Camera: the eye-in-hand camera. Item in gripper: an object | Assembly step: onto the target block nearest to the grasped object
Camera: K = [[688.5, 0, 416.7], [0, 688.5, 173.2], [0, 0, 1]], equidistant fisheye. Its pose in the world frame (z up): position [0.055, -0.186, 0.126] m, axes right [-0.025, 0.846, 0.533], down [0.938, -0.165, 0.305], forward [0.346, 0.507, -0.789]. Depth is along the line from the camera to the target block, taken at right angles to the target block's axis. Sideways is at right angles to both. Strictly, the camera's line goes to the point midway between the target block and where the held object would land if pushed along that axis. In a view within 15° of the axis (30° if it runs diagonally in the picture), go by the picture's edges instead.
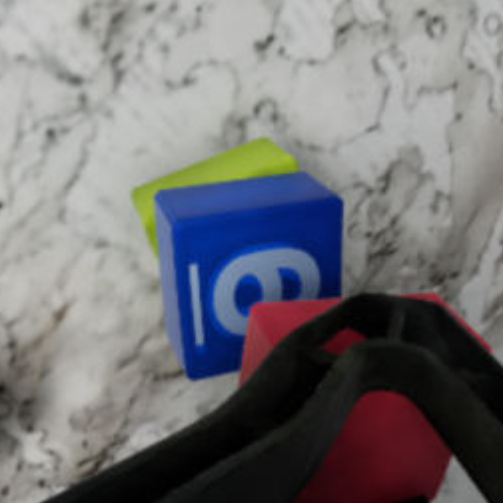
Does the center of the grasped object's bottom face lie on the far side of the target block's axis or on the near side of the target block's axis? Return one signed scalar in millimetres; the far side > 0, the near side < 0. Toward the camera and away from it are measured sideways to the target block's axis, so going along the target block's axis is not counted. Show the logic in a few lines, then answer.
Leading end at (329, 381), target block at (264, 292)
Gap along the axis ≈ 20.2 mm
Pushed straight on, it lands at (277, 317)
Its miss has a component of 27.4 px to the far side
Scale that way ≈ 4.83 px/mm
Offset = 27.4 / 4.83 = 5.7 mm
Answer: 5.7
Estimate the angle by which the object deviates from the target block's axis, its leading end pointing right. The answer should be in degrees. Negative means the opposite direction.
4
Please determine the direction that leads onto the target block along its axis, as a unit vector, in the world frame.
[0.00, 0.00, -1.00]
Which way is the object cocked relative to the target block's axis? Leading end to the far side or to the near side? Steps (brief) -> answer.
If it were straight, the object would be seen about 44° from end-on
It's seen about 47° from end-on
Its rear end leans 47 - 44 = 3° to the far side, so its leading end points to the near side
Answer: near side
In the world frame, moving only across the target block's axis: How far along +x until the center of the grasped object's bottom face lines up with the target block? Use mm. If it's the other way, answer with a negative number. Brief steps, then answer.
Move right ≈ 0.9 mm, along [-0.48, 0.88, 0.00]
Move to the far side ≈ -5.7 mm, along [0.88, 0.48, 0.00]
x: 0.9 × -0.48 + -5.7 × 0.88 = -5.4 mm
Answer: -5.4
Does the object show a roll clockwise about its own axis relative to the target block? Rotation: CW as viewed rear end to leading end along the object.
yes
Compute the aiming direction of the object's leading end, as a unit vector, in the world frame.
[-0.09, 0.03, -1.00]
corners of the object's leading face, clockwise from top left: (249, 299), (437, 289), (390, 439), (224, 466)
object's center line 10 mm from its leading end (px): (358, 424)
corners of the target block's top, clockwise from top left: (171, 221), (346, 195), (342, 348), (187, 385)
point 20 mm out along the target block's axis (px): (314, 354)
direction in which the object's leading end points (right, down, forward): [-0.50, -0.39, 0.77]
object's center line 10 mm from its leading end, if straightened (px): (361, 419)
